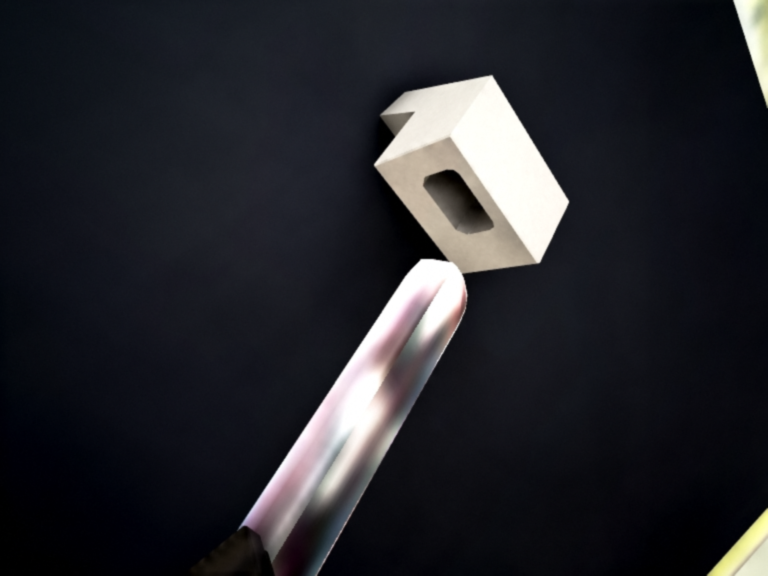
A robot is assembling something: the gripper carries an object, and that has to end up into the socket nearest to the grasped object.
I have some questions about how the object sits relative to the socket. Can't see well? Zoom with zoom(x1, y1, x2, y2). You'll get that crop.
zoom(250, 126, 700, 576)
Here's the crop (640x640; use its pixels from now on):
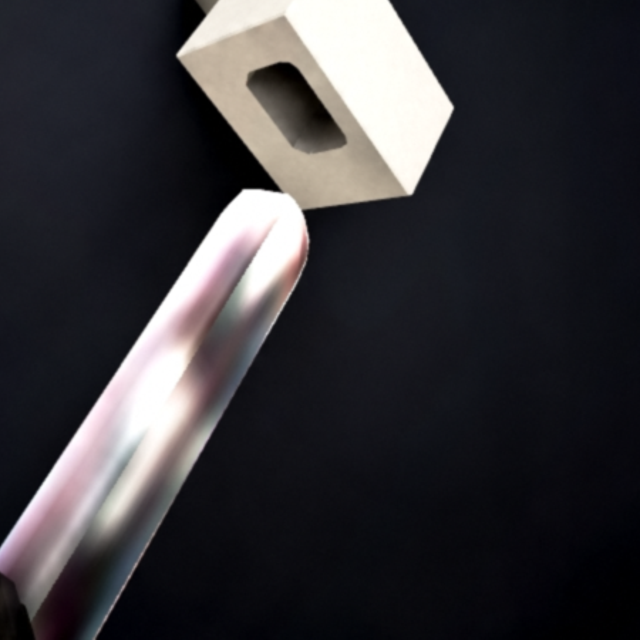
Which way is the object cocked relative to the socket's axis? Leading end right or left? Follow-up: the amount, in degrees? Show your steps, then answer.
Leading end at [283, 210]
50 mm back along its center line: [125, 468]
If it were straight, that would be at [130, 470]
The difference has a component of 5.8 px left
At about 7.23 px/mm, that's 5.8 / 7.23 = 0.8 mm
Its back end leans asin(0.8 / 50) = 1° that way, so its leading end points right
Answer: right, 1 deg
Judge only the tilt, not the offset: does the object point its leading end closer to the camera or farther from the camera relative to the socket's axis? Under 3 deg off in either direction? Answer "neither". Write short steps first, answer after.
If it were straight, the object would be seen about 56° from end-on
It's seen about 57° from end-on
Its back end leans 57 - 56 = 1° farther from the camera, so its leading end points closer to the camera
Answer: neither
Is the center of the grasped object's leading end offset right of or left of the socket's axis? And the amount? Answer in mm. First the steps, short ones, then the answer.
Leading end at [283, 210], socket at [295, 110]
Gap along the axis ≈ 22.8 mm
Pushed straight in, it lands at [335, 120]
Its miss has a component of 39.8 px right
Scale that way ≈ 5.41 px/mm
Offset = 39.8 / 5.41 = 7.4 mm
Answer: right, 7.4 mm
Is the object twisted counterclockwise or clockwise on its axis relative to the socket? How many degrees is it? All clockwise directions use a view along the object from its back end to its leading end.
clockwise, 20 deg
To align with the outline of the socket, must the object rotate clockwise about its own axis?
no
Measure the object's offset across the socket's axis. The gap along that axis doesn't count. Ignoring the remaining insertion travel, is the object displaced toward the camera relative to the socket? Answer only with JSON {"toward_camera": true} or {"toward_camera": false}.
{"toward_camera": true}
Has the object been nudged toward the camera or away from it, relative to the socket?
Toward it
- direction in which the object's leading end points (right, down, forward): [0.50, -0.73, 0.47]
